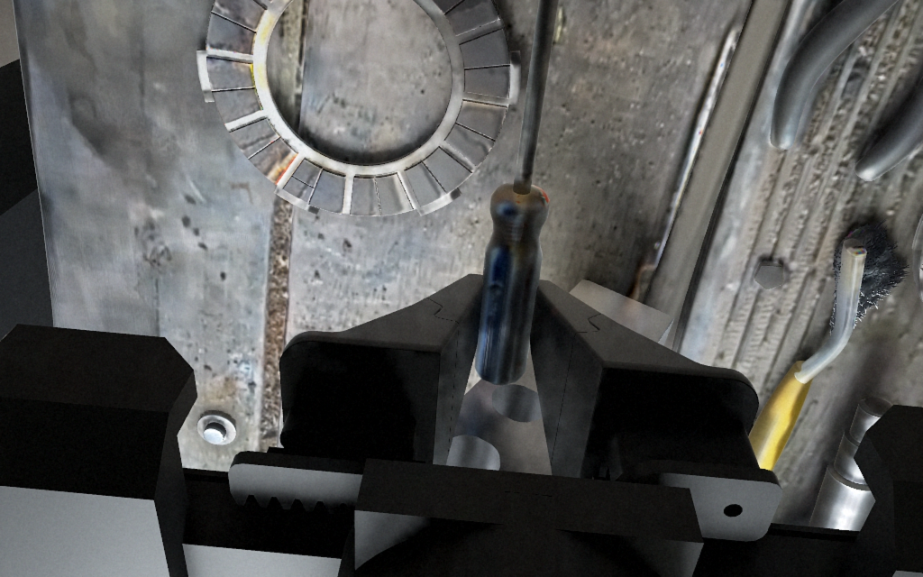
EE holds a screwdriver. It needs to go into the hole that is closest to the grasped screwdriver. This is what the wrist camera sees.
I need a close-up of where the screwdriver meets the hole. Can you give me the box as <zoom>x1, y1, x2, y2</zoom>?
<zoom>380, 200, 700, 520</zoom>
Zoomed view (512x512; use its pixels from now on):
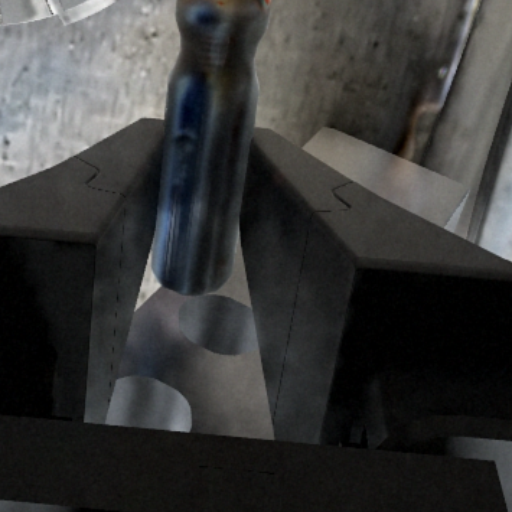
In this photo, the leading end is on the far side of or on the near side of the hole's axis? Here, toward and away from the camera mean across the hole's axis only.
far side
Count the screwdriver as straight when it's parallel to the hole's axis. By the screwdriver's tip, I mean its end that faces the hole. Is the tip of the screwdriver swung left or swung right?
It's swung right.
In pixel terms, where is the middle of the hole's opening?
[221, 324]
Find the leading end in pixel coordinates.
[188, 280]
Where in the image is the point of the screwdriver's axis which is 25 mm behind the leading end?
[204, 160]
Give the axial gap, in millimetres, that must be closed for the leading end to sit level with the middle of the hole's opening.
2.7 mm
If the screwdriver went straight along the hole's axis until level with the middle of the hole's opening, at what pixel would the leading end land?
[185, 292]
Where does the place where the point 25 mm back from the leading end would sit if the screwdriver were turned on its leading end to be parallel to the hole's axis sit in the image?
[219, 162]
